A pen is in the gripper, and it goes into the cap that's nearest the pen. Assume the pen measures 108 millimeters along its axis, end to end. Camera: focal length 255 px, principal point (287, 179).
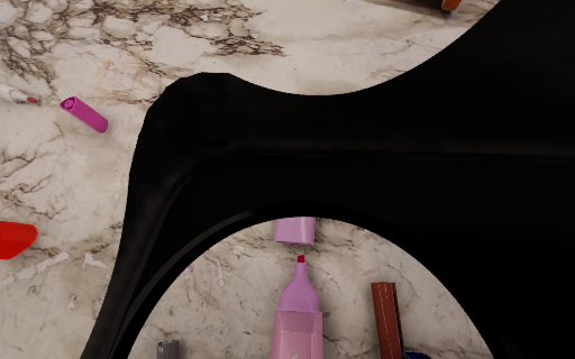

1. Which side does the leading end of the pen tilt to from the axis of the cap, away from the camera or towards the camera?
away

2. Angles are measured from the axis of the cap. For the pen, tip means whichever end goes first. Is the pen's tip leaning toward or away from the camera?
It's leaning away from the camera.

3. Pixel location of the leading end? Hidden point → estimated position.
(301, 254)

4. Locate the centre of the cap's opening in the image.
(293, 242)

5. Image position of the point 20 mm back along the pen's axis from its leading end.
(299, 290)

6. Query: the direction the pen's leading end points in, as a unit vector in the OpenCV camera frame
[0.08, -0.83, 0.55]

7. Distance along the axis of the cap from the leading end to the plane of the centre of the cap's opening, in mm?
6.3 mm

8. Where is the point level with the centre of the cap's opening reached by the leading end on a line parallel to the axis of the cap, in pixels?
(302, 243)
